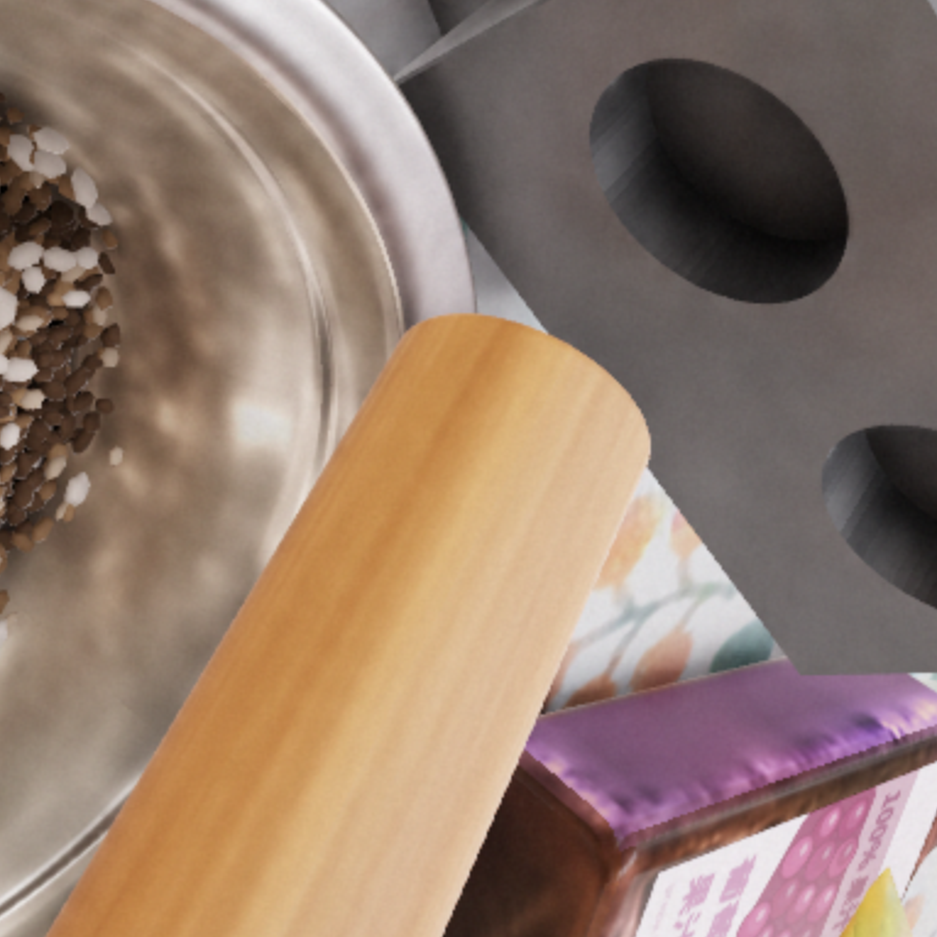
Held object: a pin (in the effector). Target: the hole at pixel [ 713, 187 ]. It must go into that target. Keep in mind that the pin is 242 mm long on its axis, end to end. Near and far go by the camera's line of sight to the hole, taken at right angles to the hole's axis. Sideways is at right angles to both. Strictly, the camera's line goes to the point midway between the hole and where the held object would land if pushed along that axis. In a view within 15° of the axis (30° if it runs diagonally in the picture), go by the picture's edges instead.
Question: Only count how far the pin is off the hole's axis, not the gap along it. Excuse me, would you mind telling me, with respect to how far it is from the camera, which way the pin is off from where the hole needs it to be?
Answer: Too far from the camera
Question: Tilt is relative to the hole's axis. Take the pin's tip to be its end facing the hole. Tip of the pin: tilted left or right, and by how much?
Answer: Left by 12°
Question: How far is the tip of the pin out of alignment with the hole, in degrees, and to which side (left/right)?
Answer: 12 degrees, left
